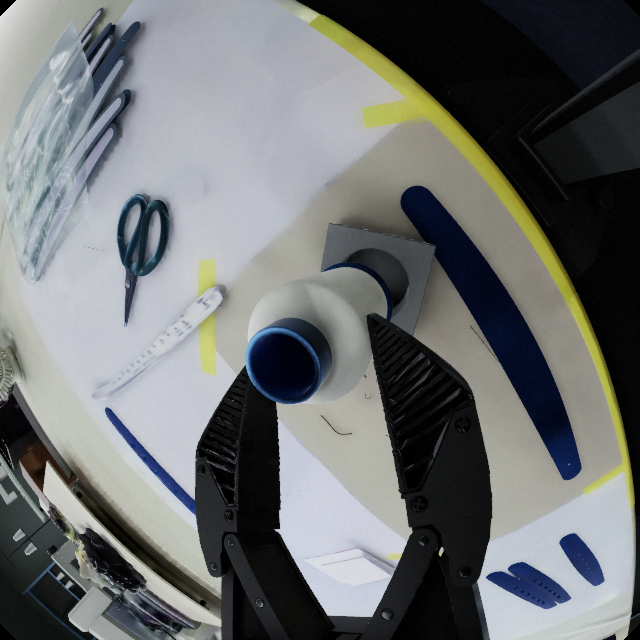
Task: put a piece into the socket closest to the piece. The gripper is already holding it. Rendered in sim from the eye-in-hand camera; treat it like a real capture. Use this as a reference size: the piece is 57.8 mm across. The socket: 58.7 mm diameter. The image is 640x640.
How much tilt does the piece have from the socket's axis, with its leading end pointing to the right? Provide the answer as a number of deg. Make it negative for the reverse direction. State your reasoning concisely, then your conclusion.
Leading end at (349, 305)
50 mm back along its center line: (329, 323)
If it were straight, that would be at (333, 328)
The difference has a component of 3.8 px to the left
At about 1.9 px/mm, that's 3.8 / 1.9 = 2.0 mm
Its back end leans asin(2.0 / 50) = 2° that way, so its leading end points to the right
So: +2

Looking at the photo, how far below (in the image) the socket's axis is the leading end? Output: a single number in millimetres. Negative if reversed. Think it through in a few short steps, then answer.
Leading end at (349, 305), socket at (371, 286)
Gap along the axis ≈ 34.7 mm
Pushed straight in, it lands at (357, 294)
Its miss has a component of 9.2 px toward the bottom of the picture
Scale that way ≈ 1.27 px/mm
Offset = 9.2 / 1.27 = 7.2 mm
So: +7.2

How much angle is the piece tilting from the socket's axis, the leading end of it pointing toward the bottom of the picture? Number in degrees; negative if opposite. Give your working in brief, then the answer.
Leading end at (349, 305)
50 mm back along its center line: (329, 323)
If it were straight, that would be at (333, 328)
The difference has a component of 4.2 px toward the top of the picture
At about 1.84 px/mm, that's 4.2 / 1.84 = 2.3 mm
Its back end leans asin(2.3 / 50) = 3° that way, so its leading end points toward the bottom of the picture
So: +3

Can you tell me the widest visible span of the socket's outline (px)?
76

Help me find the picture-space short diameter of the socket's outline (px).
74

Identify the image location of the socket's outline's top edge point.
(372, 248)

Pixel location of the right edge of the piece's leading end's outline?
(392, 308)

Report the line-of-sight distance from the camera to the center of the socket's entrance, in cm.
23.5 cm

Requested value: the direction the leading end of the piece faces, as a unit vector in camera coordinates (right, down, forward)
[0.30, -0.23, 0.93]

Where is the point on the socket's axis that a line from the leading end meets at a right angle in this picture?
(365, 295)
